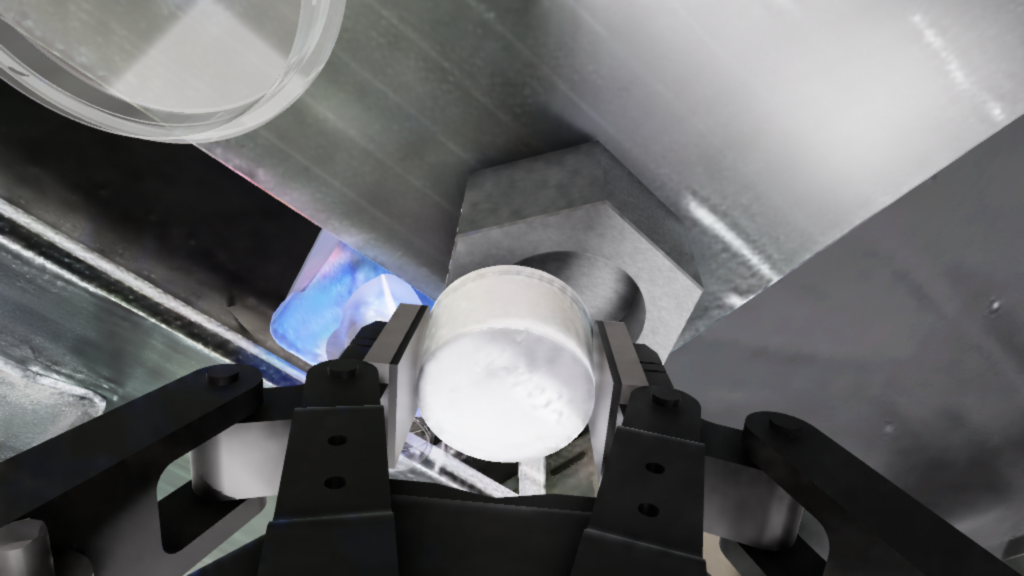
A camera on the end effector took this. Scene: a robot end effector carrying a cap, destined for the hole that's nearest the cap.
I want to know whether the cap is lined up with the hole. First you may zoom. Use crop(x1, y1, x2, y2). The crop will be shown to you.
crop(290, 140, 710, 560)
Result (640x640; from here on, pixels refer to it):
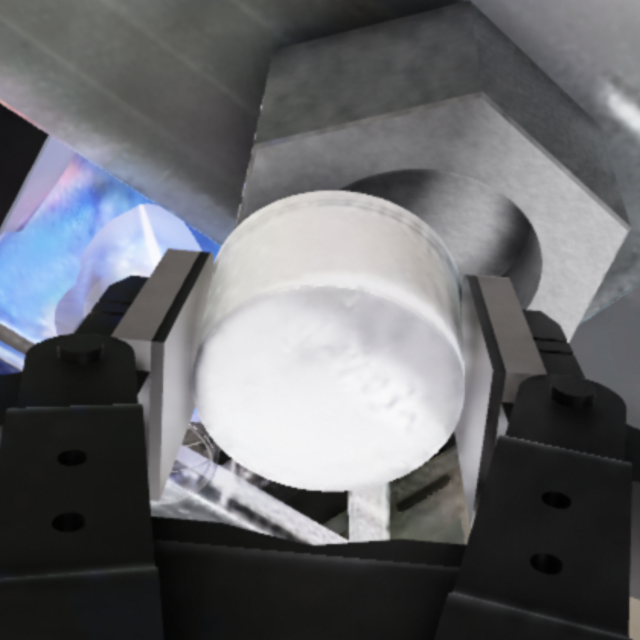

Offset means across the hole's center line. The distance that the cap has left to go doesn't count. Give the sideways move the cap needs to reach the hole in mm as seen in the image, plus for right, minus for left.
+13.1 mm

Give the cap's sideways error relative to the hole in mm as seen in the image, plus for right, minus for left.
-13.1 mm

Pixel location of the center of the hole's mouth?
(415, 272)

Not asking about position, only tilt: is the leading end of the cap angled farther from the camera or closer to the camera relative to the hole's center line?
farther

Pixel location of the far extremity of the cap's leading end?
(335, 394)

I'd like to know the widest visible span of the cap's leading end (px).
252

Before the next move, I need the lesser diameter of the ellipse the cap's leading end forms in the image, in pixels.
203

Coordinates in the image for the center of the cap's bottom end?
(335, 299)

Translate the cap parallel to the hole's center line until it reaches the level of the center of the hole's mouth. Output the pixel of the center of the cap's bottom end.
(337, 268)

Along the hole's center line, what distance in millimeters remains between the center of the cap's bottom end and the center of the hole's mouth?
7.7 mm

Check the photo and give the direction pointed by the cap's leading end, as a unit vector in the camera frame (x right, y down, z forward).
[0.04, -0.53, 0.85]

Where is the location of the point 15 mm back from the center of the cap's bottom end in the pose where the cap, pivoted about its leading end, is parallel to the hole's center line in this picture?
(330, 366)
